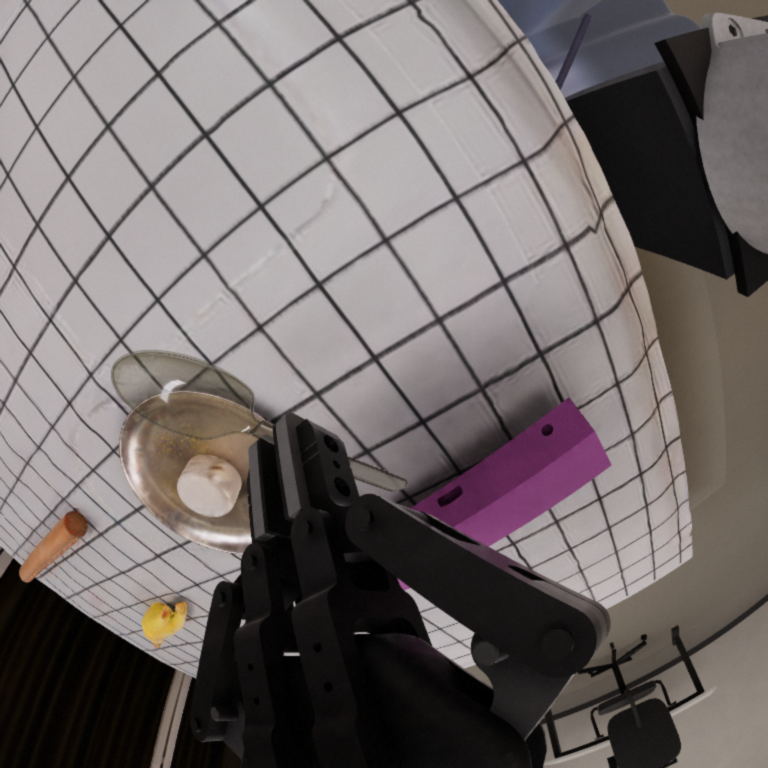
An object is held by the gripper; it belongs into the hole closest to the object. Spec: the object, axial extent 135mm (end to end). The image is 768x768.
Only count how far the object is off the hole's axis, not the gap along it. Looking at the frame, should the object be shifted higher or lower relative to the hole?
Higher
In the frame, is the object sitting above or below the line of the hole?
Below
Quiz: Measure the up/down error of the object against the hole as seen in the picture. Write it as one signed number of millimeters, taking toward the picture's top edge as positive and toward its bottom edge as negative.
-6.0 mm
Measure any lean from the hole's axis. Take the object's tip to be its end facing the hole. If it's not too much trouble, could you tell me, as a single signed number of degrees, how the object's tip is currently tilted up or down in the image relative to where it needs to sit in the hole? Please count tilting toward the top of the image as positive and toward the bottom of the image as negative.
+3°
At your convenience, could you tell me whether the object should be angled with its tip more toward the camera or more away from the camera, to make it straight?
Toward
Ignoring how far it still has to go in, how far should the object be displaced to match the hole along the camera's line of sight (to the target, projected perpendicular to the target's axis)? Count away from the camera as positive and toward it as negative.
-10.7 mm
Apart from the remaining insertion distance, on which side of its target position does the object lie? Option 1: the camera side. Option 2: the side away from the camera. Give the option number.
2
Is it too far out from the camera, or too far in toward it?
Too far out from the camera, 10.7 mm.
